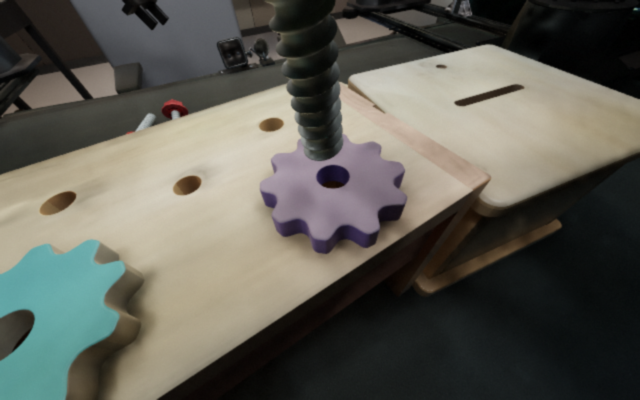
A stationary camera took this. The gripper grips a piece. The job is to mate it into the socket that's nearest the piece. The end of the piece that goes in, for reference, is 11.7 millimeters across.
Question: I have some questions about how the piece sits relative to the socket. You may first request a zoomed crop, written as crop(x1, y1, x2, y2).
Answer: crop(80, 0, 470, 390)
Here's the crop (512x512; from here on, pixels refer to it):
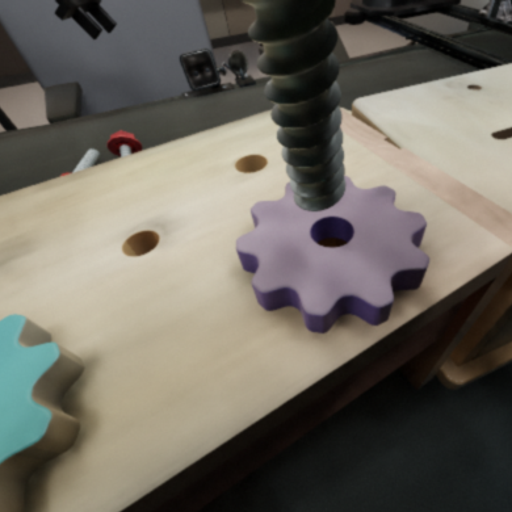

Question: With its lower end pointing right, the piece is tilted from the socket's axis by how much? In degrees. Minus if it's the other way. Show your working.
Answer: Lower end at (317, 196)
30 mm back along its center line: (292, 49)
If it were straight, that would be at (309, 33)
The difference has a component of 16.4 px left
At about 6.99 px/mm, that's 16.4 / 6.99 = 2.3 mm
Its rear end leans asin(2.3 / 30) = 4° that way, so its lower end points right
Final answer: 4

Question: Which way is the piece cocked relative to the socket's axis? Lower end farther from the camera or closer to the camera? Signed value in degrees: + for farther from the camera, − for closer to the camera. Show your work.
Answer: If it were straight, the piece would be seen about 52° from end-on
It's seen about 42° from end-on
Its rear end leans 52 - 42 = 10° closer to the camera, so its lower end points farther from the camera
Final answer: 10

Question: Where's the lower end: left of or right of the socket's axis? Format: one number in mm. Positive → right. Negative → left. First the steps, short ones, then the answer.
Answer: Lower end at (317, 196), socket at (332, 231)
Gap along the axis ≈ 16.7 mm
Pushed straight in, it lands at (320, 247)
Its miss has a component of 12.1 px left
Scale that way ≈ 3.7 px/mm
Offset = 12.1 / 3.7 = 3.3 mm
Final answer: -3.3

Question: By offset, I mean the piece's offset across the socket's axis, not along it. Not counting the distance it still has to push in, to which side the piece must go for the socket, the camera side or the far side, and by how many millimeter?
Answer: To the far side, 5.9 mm.

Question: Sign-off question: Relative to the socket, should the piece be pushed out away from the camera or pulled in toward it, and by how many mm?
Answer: Out away from the camera, 5.9 mm

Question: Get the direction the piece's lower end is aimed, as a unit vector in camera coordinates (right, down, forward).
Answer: [0.13, 0.49, 0.86]

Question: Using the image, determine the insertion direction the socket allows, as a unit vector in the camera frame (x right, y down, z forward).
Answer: [0.05, 0.64, 0.77]
